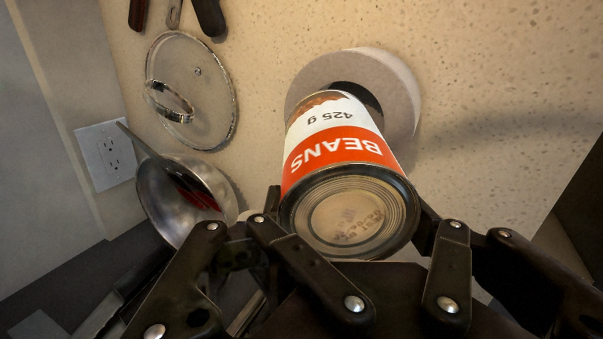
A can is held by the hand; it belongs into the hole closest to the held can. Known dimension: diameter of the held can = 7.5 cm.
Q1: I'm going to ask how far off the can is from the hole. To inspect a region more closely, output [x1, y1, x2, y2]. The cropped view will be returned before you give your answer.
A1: [150, 0, 450, 300]
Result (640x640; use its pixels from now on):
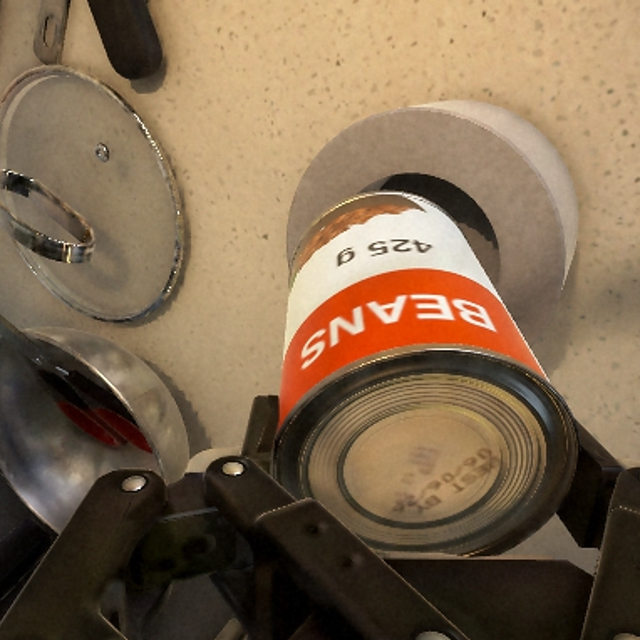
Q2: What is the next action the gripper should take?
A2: Swing the can's back end 26 degrees left and 6 degrees up in the image, pivoting on its leading end. Move the can 5.4 mm right and 2.1 mm up in the image. Then guide it straight in.
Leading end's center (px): (380, 281)
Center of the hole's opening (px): (410, 263)
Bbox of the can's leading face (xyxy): [289, 189, 472, 358]
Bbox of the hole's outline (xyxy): [331, 173, 500, 344]
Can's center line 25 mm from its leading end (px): (386, 310)
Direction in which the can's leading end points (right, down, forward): [-0.01, -0.55, 0.84]
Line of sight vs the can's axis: 26 degrees
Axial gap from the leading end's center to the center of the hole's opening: 21.9 mm
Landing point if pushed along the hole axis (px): (398, 266)
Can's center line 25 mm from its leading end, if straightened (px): (356, 301)
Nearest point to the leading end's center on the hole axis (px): (393, 278)
